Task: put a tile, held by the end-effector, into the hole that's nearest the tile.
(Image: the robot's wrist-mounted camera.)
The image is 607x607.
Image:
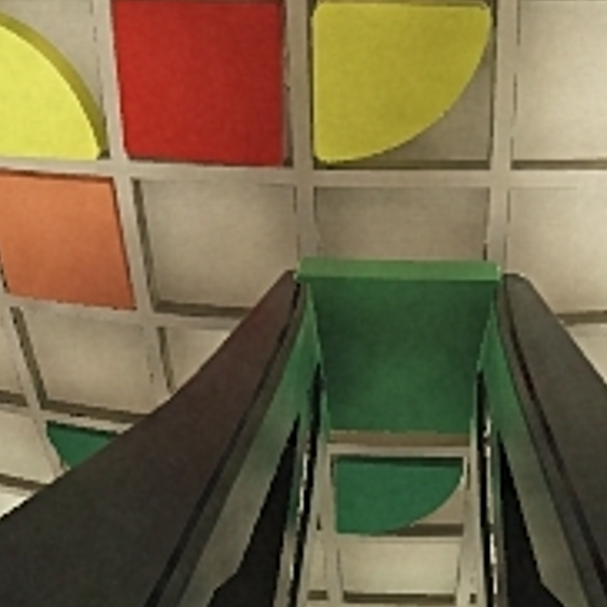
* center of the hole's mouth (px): (401, 261)
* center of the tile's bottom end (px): (396, 339)
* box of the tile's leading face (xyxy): [298, 254, 499, 411]
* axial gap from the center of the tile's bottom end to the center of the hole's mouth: 23.0 mm

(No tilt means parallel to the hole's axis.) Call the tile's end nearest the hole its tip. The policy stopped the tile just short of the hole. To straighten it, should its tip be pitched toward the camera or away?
Its tip should be pitched toward the camera.

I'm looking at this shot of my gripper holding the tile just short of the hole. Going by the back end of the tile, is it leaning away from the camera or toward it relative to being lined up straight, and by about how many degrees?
Toward the camera, 4°

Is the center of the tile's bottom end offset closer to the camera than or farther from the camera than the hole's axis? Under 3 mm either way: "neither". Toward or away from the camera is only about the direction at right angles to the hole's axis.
neither

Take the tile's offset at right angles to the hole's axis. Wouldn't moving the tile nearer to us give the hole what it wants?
No
